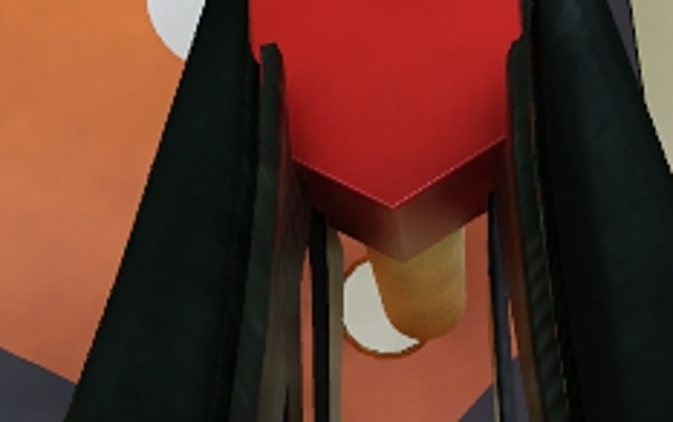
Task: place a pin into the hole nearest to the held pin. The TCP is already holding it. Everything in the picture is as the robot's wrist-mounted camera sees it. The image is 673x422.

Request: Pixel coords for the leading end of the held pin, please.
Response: (424, 301)

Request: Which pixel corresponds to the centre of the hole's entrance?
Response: (386, 305)

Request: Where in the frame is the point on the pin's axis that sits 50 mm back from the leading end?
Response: (406, 186)

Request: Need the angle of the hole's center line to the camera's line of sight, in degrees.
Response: 2 degrees

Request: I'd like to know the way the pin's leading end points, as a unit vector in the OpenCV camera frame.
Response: [0.09, 0.18, 0.98]

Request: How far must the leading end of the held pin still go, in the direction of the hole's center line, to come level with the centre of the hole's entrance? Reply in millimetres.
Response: Can't tell exactly from nearly end-on: about 1 to 21 mm. A look from the side would help.

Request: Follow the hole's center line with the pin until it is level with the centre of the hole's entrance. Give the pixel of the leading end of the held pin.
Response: (424, 300)

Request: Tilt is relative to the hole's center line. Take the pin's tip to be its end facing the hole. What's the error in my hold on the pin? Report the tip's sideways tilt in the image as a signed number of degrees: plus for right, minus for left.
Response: 2°

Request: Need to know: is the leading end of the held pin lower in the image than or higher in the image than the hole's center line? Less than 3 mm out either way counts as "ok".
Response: ok

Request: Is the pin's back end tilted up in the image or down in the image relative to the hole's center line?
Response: up
